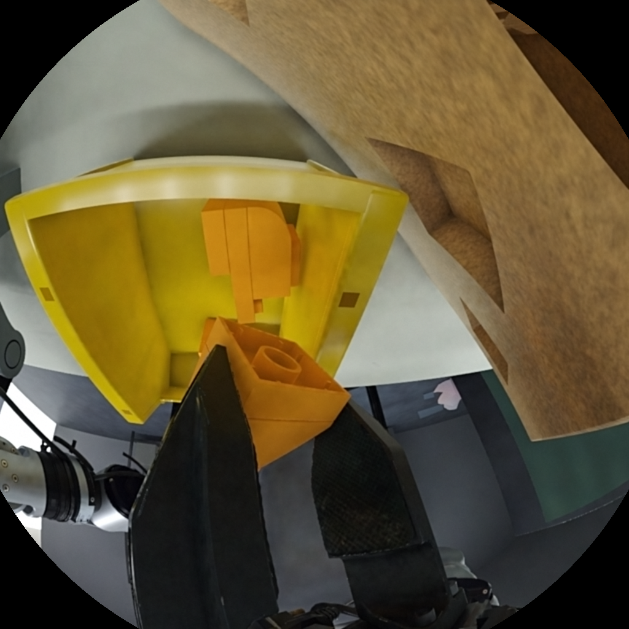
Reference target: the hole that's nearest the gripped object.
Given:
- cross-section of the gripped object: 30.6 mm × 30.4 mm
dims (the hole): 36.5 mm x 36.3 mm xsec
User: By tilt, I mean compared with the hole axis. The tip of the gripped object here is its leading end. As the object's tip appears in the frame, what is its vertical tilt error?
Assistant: Tip tilted up

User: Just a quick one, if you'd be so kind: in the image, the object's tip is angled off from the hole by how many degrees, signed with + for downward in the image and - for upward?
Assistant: -23°

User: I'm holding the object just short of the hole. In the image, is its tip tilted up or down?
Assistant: Up

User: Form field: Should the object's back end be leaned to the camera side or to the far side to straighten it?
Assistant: The back end should be leaned 15° to the far side.

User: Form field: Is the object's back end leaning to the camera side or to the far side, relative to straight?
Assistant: The back end leans 15° to the camera side.

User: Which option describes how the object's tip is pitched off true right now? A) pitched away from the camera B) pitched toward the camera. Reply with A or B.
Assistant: A

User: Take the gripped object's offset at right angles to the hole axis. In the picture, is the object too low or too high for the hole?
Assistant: It's too low in the picture.

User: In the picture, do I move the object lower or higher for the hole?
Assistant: Move it higher in the picture.
